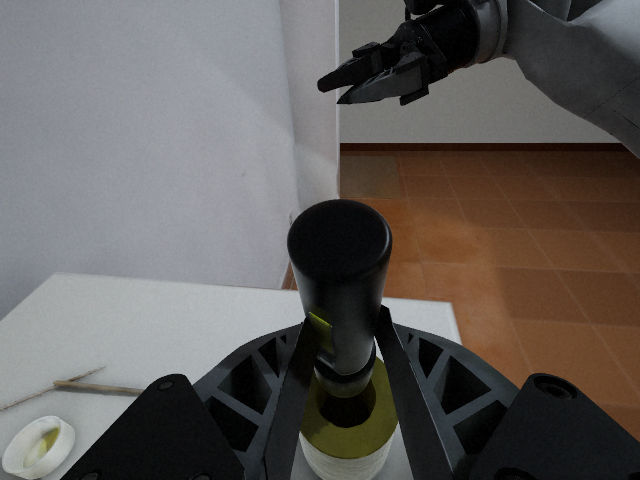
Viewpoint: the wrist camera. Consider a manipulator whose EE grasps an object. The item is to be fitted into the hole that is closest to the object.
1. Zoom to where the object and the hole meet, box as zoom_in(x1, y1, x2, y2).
zoom_in(150, 130, 500, 480)
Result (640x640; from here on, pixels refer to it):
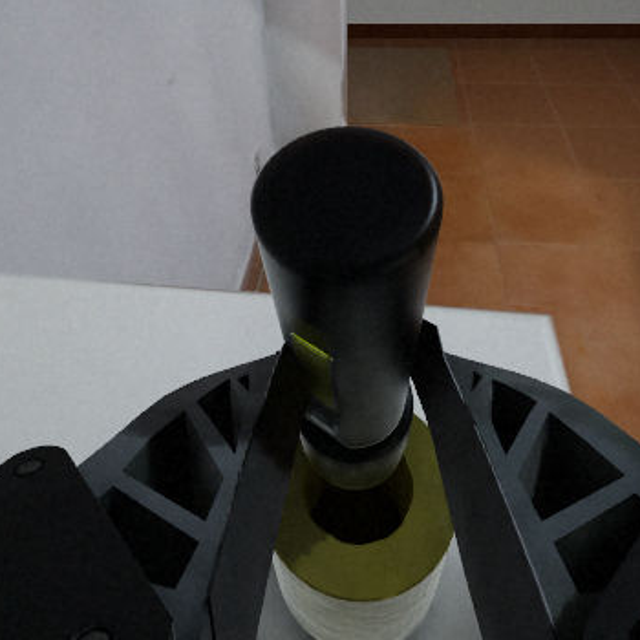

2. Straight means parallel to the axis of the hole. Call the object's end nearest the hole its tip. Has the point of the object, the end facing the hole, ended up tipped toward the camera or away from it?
Away from it

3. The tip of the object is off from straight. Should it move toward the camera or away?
toward

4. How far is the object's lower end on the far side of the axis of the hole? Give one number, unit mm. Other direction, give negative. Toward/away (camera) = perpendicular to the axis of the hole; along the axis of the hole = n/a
11

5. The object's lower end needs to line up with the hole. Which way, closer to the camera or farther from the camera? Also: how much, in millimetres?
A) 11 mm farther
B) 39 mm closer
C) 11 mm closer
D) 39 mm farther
C
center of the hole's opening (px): (356, 481)
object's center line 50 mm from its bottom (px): (351, 377)
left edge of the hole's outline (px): (301, 478)
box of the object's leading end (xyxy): [304, 386, 403, 490]
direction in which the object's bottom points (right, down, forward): [0.07, 0.61, 0.79]
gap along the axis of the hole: 6 mm
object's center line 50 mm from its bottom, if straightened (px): (354, 336)
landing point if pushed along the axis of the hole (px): (353, 444)
